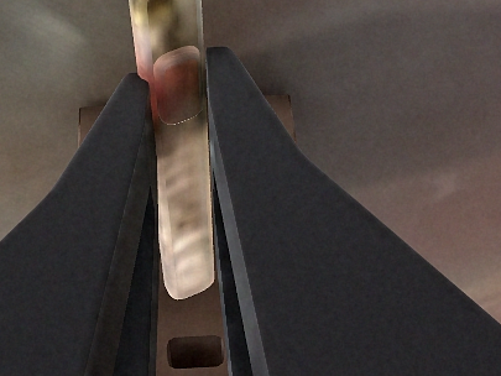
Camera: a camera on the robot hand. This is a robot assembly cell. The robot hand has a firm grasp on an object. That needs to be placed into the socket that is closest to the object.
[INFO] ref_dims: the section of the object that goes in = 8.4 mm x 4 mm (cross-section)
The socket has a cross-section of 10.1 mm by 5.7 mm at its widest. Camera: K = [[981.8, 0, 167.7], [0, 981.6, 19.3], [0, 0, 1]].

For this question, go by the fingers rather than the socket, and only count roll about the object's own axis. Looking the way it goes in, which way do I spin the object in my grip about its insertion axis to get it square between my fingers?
Clockwise
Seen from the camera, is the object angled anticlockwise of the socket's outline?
Yes
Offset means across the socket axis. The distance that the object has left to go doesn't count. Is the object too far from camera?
Yes
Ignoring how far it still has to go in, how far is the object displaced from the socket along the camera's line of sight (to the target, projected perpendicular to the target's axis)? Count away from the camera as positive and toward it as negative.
+5.5 mm
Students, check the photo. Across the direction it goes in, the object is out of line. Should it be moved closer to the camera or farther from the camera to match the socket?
Closer
